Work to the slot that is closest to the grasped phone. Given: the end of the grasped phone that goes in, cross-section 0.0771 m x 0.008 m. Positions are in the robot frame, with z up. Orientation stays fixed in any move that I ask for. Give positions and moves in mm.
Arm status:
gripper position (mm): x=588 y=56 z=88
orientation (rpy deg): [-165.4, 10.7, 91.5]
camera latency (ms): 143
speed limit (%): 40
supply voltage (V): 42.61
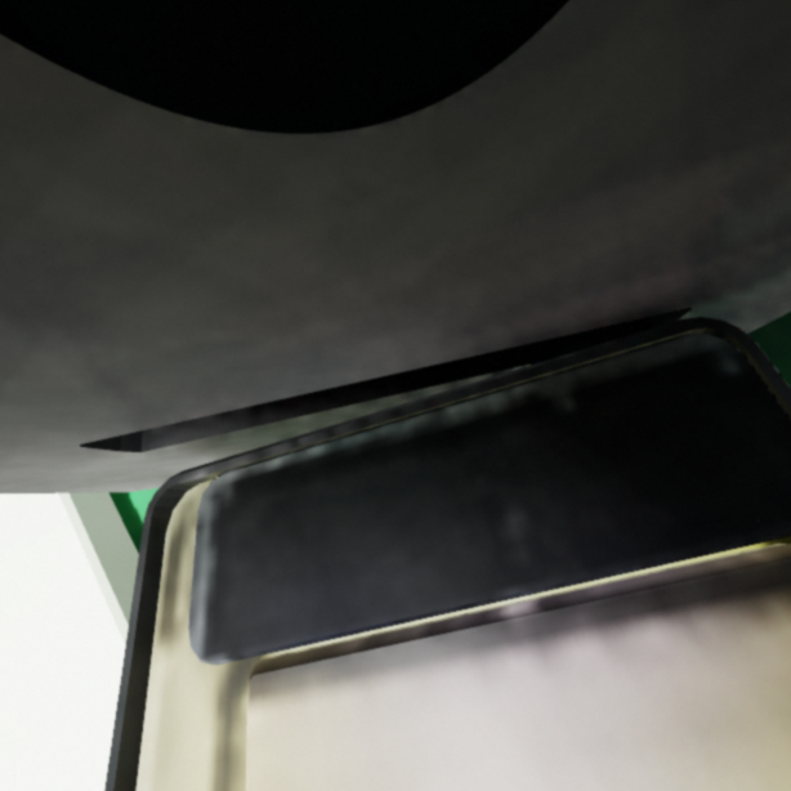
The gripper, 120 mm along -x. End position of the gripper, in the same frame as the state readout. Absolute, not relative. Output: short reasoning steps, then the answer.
Now at x=588 y=56 z=88
Move by x=-120 y=0 z=0
x: 588 - 120 = 468
y: 56 + 0 = 56
z: 88 + 0 = 88
Answer: x=468 y=56 z=88
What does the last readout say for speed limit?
40%
